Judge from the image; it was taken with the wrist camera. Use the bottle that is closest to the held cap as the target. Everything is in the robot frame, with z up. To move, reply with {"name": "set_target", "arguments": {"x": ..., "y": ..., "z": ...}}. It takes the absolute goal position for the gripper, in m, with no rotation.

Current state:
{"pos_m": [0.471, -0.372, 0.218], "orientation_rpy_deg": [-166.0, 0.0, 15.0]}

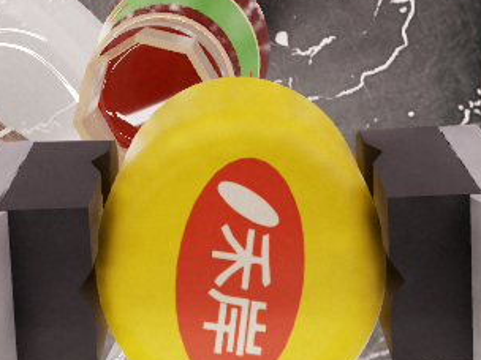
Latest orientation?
[-166.0, 0.0, 15.0]
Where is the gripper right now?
[0.471, -0.372, 0.218]
